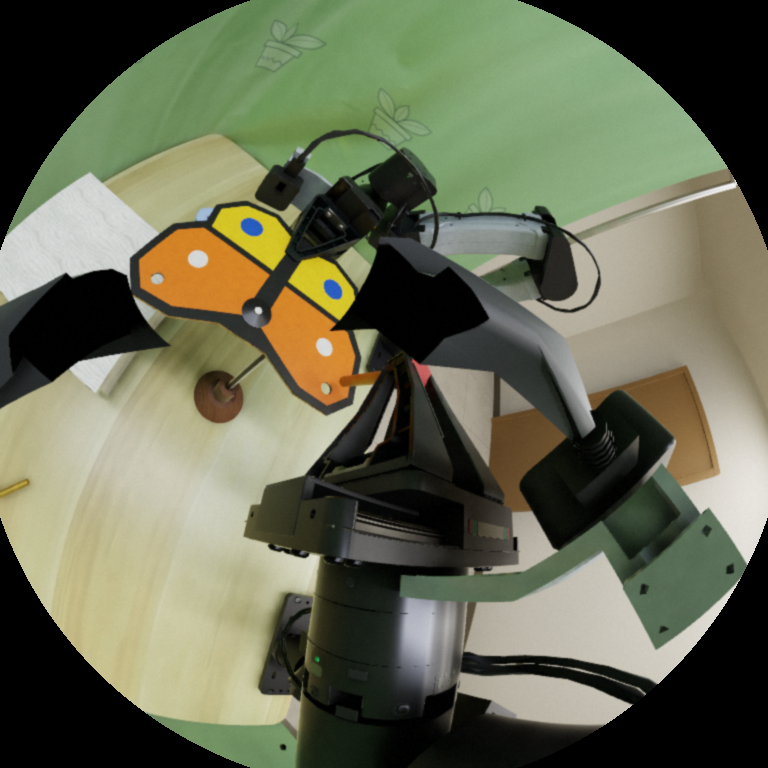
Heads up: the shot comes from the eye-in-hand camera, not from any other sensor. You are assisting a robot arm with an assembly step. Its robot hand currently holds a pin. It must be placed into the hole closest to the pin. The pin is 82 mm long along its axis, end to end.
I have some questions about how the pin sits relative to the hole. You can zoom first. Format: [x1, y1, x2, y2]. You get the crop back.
[320, 310, 420, 410]
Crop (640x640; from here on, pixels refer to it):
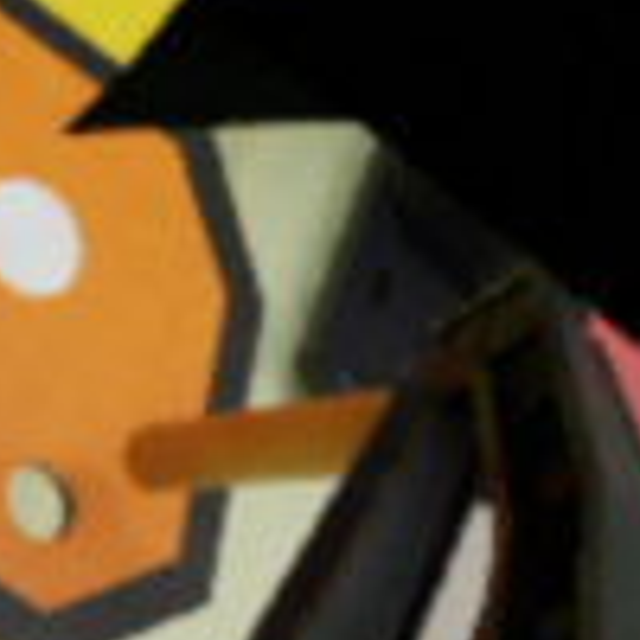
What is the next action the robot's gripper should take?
Tilt the pin's rear end 8° toward the top of the picture and 13° to the far side, pivoting on its leading end. Move the pin 4.3 mm to the near side. Then slide it straight in.
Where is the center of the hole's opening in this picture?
(41, 501)
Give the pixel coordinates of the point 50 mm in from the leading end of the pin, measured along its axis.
(401, 431)
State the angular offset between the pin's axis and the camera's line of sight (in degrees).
28°
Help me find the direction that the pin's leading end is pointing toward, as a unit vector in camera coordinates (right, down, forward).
[-0.60, 0.05, 0.80]
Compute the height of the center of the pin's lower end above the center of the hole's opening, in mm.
16.4 mm
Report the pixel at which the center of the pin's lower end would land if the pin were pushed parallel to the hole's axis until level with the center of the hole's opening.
(68, 492)
